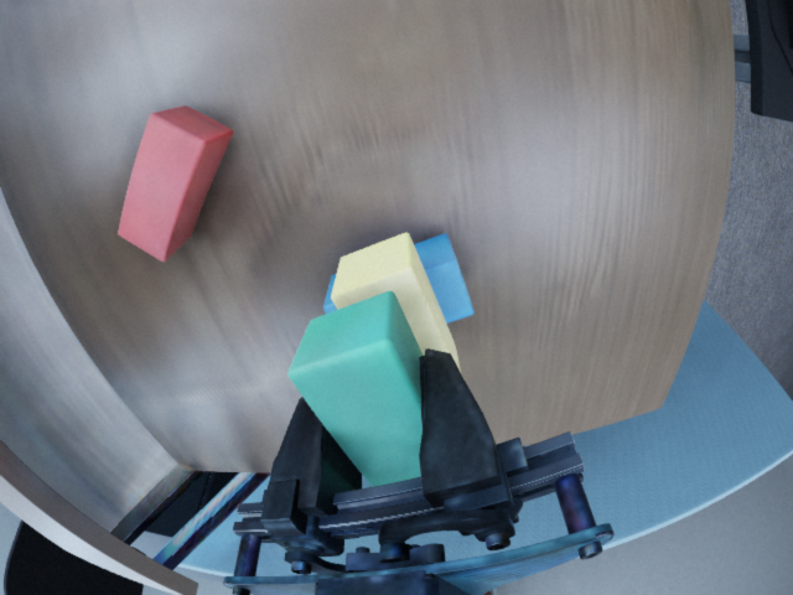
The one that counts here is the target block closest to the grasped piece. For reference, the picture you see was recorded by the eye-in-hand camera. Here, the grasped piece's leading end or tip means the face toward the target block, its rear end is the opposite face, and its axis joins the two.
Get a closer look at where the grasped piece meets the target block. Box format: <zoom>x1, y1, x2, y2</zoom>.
<zoom>210, 210, 530, 530</zoom>
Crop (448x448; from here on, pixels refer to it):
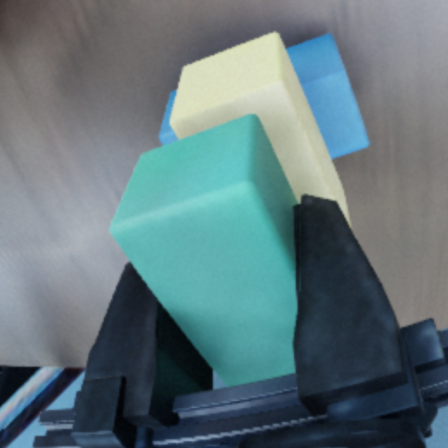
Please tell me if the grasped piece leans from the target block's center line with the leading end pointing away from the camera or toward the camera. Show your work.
If it were straight, the grasped piece would be seen about 45° from end-on
It's seen about 39° from end-on
Its rear end leans 45 - 39 = 6° toward the camera, so its leading end points away from the camera
Final answer: away
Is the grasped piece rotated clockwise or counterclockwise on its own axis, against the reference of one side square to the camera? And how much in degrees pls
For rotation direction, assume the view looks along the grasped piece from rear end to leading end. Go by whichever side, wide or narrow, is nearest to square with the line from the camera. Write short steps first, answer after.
Across its leading end, its midline runs from (195, 246) to (304, 213)
Square to the camera, that would run from (189, 226) to (307, 234)
So it's rolled about 26° counterclockwise
Final answer: counterclockwise, 26 degrees
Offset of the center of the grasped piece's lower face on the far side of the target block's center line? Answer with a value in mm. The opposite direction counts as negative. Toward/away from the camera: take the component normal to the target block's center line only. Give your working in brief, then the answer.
Leading end at (248, 230), target block at (272, 196)
Gap along the axis ≈ 7.8 mm
Pushed straight on, it lands at (248, 209)
Its miss has a component of 13.0 px away from the camera
Scale that way ≈ 2.81 px/mm
Offset = 13.0 / 2.81 = 4.6 mm
Final answer: +4.6
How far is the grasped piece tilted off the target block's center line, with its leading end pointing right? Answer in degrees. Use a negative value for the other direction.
+2
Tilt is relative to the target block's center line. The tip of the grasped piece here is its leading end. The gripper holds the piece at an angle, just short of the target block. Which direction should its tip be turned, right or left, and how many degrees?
Left, 2 degrees
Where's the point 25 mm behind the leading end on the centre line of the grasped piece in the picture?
(243, 302)
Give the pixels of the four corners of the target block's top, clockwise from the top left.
(165, 122), (283, 79), (358, 253), (264, 280)
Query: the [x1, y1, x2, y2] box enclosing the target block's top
[165, 79, 358, 280]
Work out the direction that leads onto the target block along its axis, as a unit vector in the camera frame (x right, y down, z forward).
[-0.01, -0.55, 0.84]
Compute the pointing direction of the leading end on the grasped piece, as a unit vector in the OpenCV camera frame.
[0.02, -0.44, 0.90]
